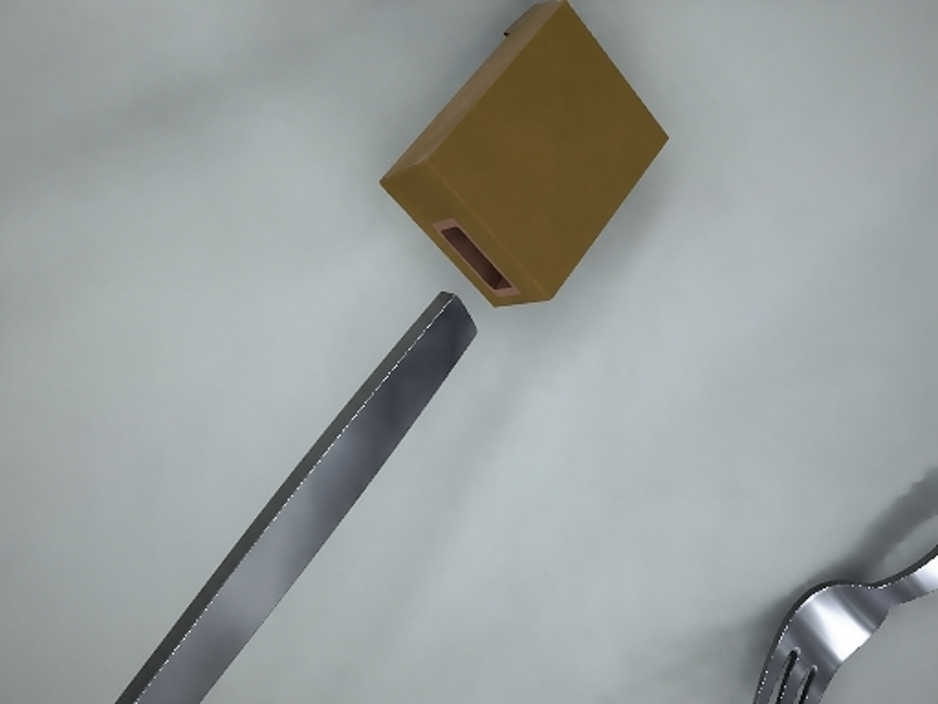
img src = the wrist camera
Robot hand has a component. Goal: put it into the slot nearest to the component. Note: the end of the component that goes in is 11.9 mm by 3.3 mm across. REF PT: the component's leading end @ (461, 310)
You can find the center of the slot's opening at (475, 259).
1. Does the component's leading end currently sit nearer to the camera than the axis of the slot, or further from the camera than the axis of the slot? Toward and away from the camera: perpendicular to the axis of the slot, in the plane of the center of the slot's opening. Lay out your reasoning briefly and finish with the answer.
Leading end at (461, 310), slot at (475, 259)
Gap along the axis ≈ 12.0 mm
Pushed straight in, it lands at (501, 259)
Its miss has a component of 15.6 px nearer to the camera
Scale that way ≈ 2.58 px/mm
Offset = 15.6 / 2.58 = 6.0 mm
Answer: Nearer
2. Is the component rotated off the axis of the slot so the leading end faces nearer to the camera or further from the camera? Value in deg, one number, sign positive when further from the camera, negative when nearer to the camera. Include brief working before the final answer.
If it were straight, the component would be seen about 67° from end-on
It's seen about 67° from end-on
Its rear end leans 67 - 67 = 0°
Answer: 0
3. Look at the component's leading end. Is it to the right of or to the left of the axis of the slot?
Right
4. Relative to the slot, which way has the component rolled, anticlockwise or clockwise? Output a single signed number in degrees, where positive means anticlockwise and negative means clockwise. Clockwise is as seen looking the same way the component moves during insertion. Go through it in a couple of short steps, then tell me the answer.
Across its leading end, its midline runs from (449, 289) to (473, 329)
Matched to the slot, that would run from (441, 289) to (481, 331)
So it's rolled about 24° clockwise
Answer: -24
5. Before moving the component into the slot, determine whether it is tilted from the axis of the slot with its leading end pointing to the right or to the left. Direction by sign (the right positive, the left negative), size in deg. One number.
0
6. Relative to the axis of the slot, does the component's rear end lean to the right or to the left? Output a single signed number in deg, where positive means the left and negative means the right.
0
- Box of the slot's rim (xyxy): [438, 225, 513, 290]
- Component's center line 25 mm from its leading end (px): (371, 427)
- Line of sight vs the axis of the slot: 64°
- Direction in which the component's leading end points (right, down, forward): [0.56, -0.74, 0.37]
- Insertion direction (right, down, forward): [0.56, -0.75, 0.36]
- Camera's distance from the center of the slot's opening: 15.9 cm
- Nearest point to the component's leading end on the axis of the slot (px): (437, 308)
